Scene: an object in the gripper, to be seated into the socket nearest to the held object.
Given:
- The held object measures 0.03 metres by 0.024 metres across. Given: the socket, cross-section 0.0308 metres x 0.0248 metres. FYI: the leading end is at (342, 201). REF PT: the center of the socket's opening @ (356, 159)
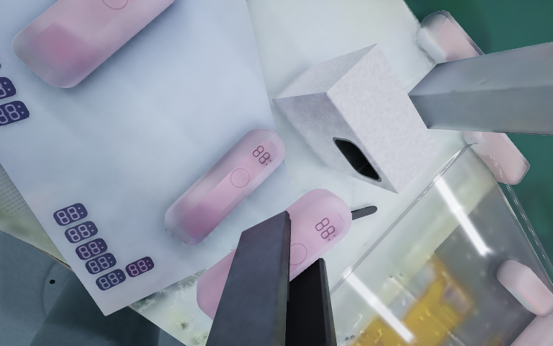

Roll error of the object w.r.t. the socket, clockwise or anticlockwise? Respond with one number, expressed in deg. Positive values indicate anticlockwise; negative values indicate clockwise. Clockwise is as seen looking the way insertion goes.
-1
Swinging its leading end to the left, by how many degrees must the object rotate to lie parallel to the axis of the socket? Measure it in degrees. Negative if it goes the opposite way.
7
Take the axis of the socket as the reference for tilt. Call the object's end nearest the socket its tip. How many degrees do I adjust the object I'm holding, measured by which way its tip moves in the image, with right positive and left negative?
-7°
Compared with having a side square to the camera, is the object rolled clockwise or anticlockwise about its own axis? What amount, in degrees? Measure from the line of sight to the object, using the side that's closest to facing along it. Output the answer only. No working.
clockwise, 34°
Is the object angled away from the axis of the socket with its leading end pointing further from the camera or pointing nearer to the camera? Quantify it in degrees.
0°
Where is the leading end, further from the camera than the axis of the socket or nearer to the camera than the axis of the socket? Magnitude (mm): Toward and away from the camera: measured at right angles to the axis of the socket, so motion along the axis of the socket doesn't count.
further, 2.2 mm
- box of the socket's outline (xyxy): [335, 139, 378, 179]
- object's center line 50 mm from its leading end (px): (274, 255)
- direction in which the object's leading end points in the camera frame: [0.79, -0.61, 0.07]
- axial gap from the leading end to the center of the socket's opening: 23.7 mm
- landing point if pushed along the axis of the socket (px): (369, 173)
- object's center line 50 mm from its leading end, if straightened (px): (281, 263)
